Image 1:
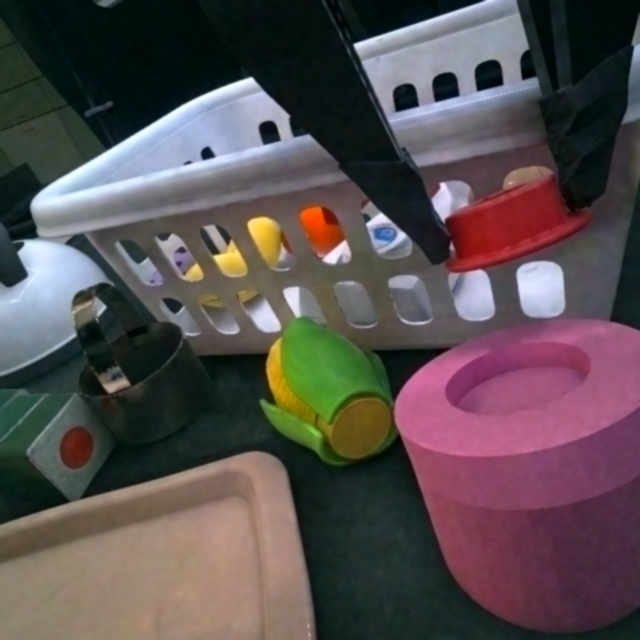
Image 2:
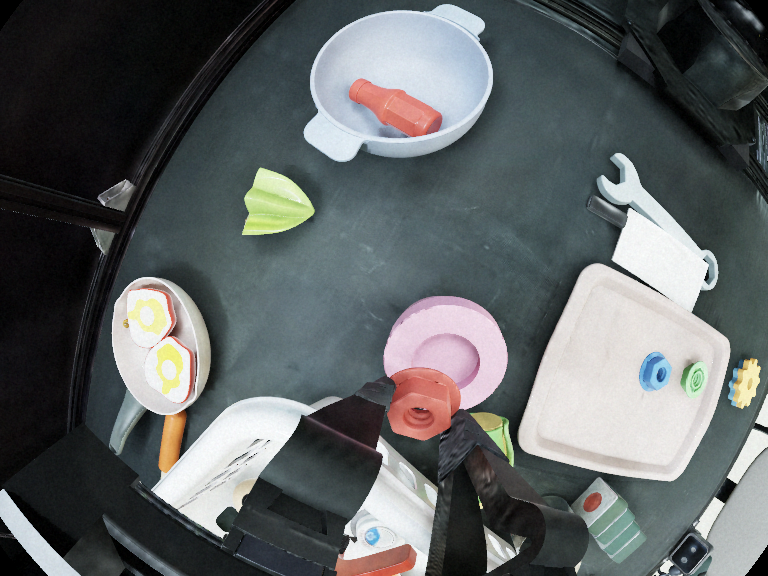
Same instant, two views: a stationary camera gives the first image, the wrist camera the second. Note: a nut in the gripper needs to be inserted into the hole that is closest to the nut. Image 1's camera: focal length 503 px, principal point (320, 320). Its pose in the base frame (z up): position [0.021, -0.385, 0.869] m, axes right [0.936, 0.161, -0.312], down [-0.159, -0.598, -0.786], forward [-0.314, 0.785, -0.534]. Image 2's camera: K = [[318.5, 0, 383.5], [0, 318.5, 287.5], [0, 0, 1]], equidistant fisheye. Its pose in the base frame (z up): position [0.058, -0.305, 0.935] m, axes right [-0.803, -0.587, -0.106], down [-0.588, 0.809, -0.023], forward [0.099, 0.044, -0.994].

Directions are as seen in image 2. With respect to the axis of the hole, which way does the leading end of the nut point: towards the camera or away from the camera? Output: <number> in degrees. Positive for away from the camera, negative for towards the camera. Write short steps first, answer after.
If it were straight, the nut would be seen about 37° from end-on
It's seen about 41° from end-on
Its rear end leans 41 - 37 = 4° away from the camera, so its leading end points towards the camera
So: -4

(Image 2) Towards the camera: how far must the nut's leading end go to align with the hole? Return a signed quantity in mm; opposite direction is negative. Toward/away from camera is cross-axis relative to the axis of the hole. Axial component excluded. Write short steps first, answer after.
Image 2: leading end at (420, 398), hole at (445, 364)
Image 1: leading end at (515, 245), hole at (513, 375)
Let g be the gap along the axis, d the offset away from image 2's camera, and s the offset to the right in image 2
s ≈ -11.2 mm
In image 2 it looks 14.2 mm out along the axis: 0.51 g + 0.86 d + 0.06 s = 14.2
In image 1 it looks 29.7 mm out along the axis: 0.89 g + 0.38 d - 0.25 s = 29.7
Solving: g = 30.6 mm, d = -0.8 mm
So: -0.8

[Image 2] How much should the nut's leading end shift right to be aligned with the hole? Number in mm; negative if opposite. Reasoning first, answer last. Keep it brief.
Leading end at (420, 398), hole at (445, 364)
Gap along the axis ≈ 30.5 mm
Pushed straight in, it lands at (423, 363)
Its miss has a component of 21.9 px left
Scale that way ≈ 1.95 px/mm
Offset = 21.9 / 1.95 = 11.2 mm
So: 11.2

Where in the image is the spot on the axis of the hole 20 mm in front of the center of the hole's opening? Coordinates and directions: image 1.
(490, 304)

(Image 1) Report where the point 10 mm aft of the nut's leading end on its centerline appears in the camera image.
(501, 207)

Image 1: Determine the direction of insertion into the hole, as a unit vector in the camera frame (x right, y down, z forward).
[0.38, 0.89, 0.24]

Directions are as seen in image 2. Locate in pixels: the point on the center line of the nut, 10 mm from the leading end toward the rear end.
(418, 414)

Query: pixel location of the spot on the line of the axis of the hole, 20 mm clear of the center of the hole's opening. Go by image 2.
(446, 386)

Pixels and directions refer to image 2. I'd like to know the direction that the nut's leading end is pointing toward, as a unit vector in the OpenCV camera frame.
[0.16, -0.37, 0.92]

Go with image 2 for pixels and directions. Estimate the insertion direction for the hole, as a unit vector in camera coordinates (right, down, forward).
[0.15, -0.29, 0.95]

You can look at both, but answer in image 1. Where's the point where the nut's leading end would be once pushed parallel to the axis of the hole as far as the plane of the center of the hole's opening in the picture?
(549, 355)

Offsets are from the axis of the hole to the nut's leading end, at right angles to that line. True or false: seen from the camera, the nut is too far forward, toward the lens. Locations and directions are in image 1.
False

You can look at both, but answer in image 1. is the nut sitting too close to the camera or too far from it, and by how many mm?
too far from the camera, 6.0 mm
